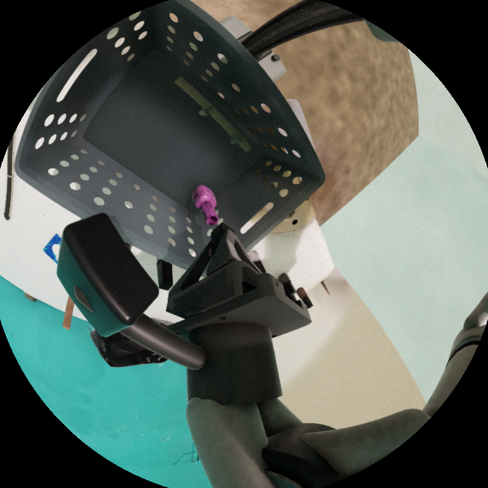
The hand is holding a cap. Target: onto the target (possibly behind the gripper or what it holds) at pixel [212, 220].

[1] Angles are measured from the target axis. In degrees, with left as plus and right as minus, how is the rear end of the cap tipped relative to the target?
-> +13°
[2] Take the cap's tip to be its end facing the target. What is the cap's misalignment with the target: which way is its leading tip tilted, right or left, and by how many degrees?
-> Right, 13 degrees
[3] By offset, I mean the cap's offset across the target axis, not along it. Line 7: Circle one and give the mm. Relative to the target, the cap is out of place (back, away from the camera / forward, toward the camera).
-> Back, away from the camera, 5.7 mm
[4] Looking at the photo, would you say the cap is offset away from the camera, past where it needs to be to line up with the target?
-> Yes
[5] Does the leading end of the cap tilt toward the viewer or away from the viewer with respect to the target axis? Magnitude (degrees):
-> 4 degrees away
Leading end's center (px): (223, 232)
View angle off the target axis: 35 degrees
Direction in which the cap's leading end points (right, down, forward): [-0.11, -0.66, 0.75]
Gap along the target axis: 20.2 mm
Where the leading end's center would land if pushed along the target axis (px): (218, 222)
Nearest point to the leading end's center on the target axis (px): (216, 230)
